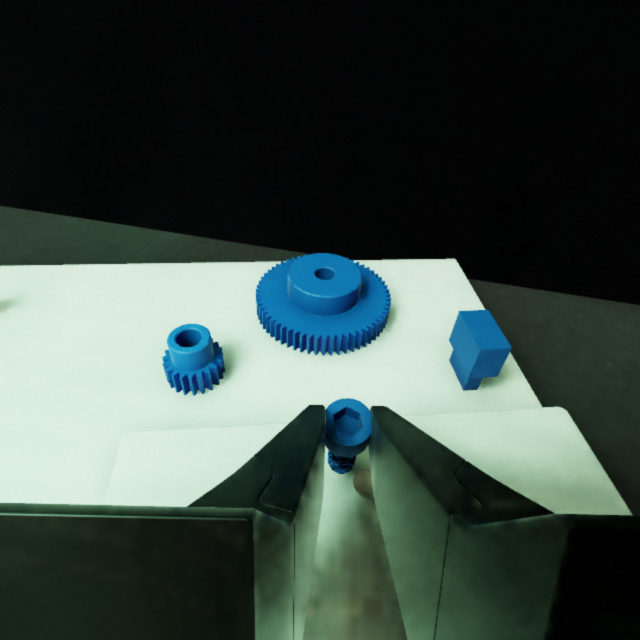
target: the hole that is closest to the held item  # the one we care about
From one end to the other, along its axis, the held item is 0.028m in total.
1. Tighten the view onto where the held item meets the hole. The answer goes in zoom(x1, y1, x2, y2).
zoom(260, 390, 400, 530)
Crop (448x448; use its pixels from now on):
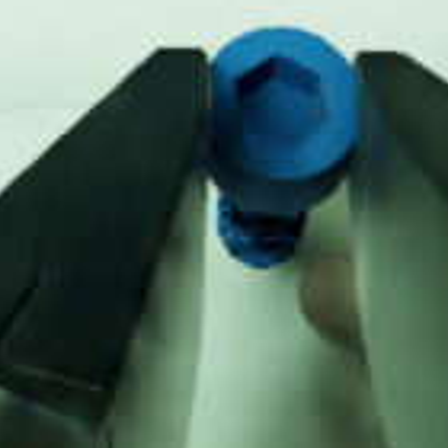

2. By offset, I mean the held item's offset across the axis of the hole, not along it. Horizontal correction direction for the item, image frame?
right

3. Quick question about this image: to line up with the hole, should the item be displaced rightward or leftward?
It should be displaced rightward.

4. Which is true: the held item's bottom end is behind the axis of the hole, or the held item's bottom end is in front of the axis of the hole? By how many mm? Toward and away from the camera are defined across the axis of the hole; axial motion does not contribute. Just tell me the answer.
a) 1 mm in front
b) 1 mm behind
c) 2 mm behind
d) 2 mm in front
c

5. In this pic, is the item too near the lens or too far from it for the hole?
Too far

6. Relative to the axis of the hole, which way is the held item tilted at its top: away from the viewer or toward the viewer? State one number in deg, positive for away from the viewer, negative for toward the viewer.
-11

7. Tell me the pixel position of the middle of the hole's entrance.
(348, 296)

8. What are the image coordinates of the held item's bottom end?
(259, 224)

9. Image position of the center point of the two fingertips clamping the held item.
(261, 113)

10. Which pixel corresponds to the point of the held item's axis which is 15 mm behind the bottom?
(270, 164)

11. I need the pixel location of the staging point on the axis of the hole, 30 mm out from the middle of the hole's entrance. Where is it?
(397, 109)

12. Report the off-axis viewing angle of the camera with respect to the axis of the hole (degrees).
28

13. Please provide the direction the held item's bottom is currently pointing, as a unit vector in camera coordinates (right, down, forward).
[-0.02, 0.60, 0.80]

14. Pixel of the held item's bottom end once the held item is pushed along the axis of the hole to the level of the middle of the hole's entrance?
(255, 247)
